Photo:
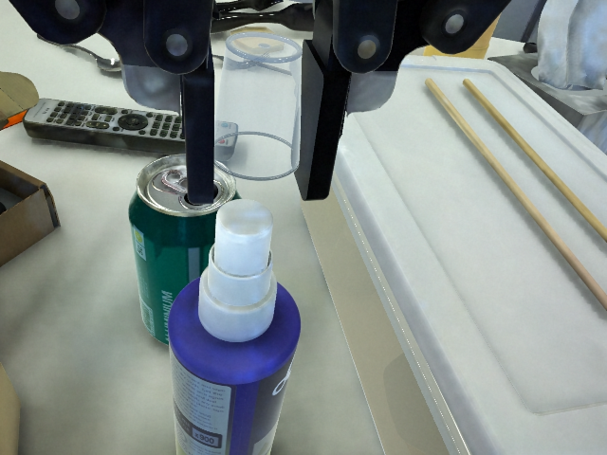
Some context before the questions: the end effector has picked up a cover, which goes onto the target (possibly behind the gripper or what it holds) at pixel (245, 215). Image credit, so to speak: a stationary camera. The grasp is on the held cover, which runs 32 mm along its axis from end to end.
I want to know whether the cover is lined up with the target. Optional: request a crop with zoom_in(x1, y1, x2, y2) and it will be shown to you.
zoom_in(80, 0, 420, 340)
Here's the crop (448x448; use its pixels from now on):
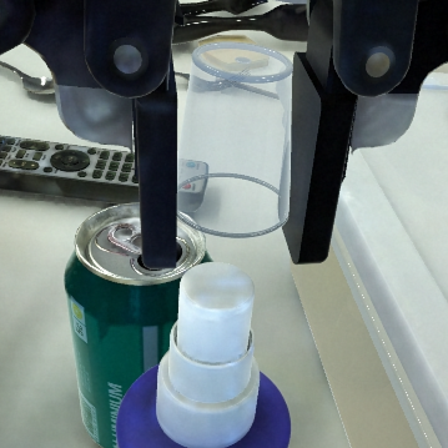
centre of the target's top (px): (217, 284)
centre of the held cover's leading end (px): (230, 205)
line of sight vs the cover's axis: 59 deg
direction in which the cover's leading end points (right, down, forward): [-0.14, 0.77, 0.63]

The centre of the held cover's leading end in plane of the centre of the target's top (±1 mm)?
no
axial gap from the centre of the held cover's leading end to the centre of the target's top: 20.1 mm
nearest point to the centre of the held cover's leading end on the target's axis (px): (224, 213)
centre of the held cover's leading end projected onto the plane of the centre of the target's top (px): (224, 275)

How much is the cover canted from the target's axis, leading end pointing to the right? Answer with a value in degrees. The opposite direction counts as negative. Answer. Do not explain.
0

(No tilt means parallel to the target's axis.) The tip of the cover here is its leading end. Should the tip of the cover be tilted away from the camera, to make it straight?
Yes

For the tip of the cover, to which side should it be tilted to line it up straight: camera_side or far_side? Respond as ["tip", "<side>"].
["tip", "far_side"]

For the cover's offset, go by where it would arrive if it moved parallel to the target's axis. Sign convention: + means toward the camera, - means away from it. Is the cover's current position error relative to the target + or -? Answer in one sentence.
The error is -.

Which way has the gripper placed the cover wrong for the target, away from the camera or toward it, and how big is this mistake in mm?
Away from the camera, 3.3 mm.
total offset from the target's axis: 3.5 mm
